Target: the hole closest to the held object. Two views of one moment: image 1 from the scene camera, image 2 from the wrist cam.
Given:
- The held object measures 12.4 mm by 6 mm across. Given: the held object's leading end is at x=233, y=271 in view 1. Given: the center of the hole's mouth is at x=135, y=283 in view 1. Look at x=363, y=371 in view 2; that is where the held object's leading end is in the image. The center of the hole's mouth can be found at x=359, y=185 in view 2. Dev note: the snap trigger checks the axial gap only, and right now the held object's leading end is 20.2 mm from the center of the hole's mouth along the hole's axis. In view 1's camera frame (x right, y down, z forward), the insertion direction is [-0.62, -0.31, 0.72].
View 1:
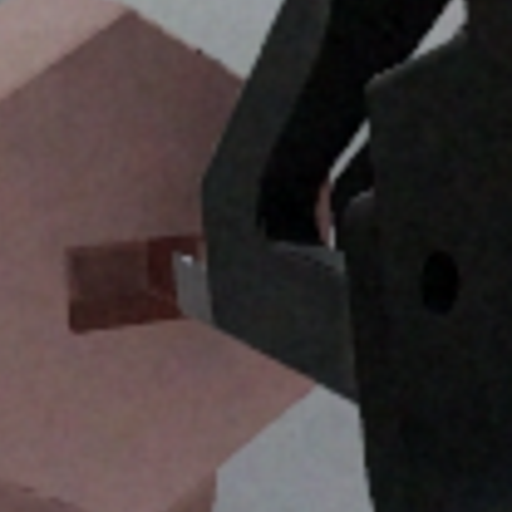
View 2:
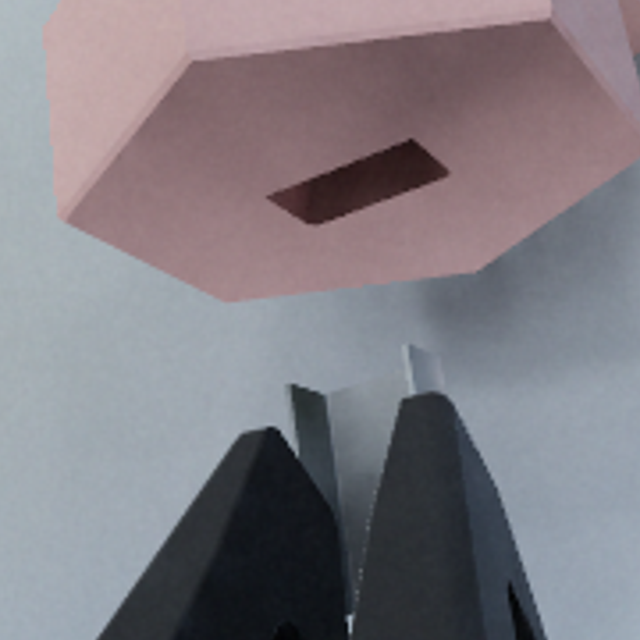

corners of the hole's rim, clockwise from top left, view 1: x=65, y=248, x=199, y=233, x=200, y=316, x=68, y=335
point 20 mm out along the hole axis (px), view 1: x=233, y=328
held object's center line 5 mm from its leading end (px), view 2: x=371, y=427
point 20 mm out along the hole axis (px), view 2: x=393, y=384
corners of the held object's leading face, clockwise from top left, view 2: x=284, y=384, x=407, y=343, x=443, y=357, x=323, y=397
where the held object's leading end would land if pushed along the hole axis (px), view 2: x=329, y=164
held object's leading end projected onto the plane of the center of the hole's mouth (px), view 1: x=133, y=229
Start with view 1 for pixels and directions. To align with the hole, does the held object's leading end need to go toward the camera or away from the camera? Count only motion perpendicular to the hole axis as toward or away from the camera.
away
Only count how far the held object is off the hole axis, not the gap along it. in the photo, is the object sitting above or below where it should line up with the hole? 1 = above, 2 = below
1
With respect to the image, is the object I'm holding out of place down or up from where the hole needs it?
up
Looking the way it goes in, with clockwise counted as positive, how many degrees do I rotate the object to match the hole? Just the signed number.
+5.5
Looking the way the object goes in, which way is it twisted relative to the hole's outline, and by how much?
Counterclockwise, 5.5°
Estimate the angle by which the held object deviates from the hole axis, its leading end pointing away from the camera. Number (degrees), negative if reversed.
0.7
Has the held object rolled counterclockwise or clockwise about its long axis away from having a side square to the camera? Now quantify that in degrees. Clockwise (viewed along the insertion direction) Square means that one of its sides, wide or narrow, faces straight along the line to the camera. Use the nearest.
counterclockwise, 33.5°
